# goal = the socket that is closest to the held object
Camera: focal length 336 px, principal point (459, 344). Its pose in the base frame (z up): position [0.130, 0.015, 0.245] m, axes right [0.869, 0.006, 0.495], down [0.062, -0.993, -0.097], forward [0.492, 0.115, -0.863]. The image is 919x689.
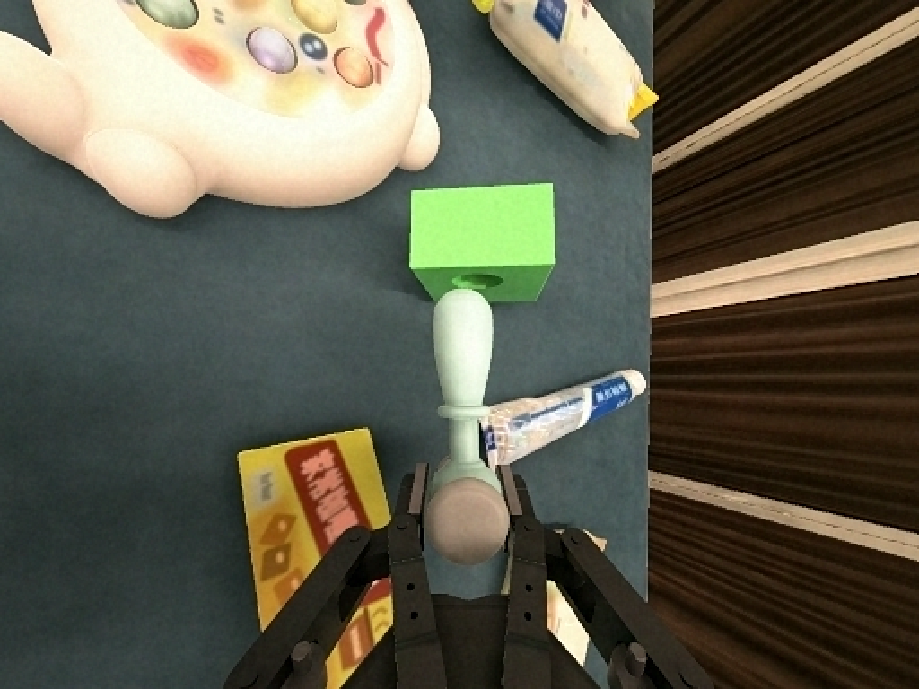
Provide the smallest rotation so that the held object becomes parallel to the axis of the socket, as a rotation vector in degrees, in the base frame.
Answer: [2, 0, 0]
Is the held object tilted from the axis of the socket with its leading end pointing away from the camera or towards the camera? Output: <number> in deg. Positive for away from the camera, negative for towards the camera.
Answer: +1
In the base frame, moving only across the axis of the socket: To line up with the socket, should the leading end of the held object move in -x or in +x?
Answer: +x
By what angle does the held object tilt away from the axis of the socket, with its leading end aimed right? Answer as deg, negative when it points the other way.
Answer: -1
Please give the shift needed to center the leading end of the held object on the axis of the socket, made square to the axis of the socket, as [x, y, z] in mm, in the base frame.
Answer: [24.0, 0.0, -22.0]
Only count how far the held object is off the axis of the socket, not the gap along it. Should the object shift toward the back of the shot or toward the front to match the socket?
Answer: Toward the back
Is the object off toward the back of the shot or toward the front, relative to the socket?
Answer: Toward the front
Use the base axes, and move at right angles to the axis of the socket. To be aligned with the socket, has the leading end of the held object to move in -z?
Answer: yes
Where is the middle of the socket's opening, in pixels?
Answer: (477, 281)
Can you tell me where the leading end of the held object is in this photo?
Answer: (462, 289)
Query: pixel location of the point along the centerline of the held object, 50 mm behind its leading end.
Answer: (463, 380)
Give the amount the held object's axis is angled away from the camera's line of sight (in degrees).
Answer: 73 deg
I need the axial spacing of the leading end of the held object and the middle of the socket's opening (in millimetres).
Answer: 14 mm
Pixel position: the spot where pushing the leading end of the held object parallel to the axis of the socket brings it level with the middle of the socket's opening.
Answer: (462, 264)
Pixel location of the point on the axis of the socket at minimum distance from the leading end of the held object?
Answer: (477, 302)
